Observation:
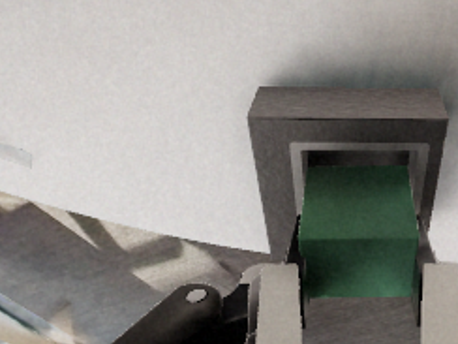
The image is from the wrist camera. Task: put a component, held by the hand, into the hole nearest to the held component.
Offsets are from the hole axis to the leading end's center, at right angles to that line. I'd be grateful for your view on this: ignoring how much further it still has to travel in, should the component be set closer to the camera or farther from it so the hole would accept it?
closer
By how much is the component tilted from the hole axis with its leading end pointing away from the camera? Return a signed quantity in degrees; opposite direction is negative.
-1
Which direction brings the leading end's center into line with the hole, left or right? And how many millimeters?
right, 0.5 mm
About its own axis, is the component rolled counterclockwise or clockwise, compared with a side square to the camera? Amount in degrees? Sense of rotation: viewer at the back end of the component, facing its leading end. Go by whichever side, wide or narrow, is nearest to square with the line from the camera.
0°
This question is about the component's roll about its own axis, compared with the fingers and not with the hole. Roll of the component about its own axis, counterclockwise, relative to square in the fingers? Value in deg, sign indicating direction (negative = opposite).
1
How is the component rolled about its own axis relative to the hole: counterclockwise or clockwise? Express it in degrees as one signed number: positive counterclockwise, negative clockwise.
2
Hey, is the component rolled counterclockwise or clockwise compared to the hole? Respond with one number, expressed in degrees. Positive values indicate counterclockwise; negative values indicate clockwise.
2
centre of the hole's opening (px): x=358, y=188
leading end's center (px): x=357, y=196
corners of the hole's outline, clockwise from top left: x=300, y=149, x=418, y=150, x=409, y=222, x=306, y=222
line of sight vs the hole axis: 40°
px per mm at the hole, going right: 2.6
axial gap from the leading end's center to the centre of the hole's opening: 0.9 mm
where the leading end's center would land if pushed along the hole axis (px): x=357, y=194
